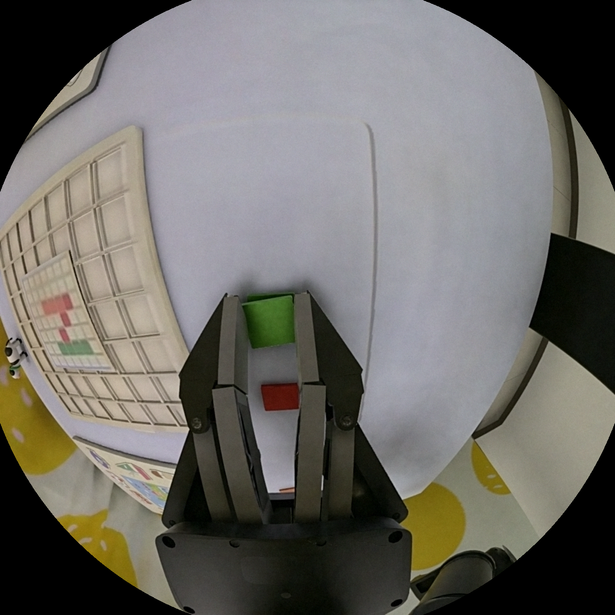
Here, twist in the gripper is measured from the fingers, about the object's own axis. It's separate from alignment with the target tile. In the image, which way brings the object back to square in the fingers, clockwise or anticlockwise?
clockwise

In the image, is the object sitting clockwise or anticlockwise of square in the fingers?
anticlockwise

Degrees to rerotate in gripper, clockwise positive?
+8°

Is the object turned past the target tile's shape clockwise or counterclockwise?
counterclockwise

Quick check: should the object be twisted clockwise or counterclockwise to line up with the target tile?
clockwise

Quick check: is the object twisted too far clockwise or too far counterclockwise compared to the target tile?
counterclockwise

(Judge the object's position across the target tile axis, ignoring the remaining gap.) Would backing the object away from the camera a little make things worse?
No

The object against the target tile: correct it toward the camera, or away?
away
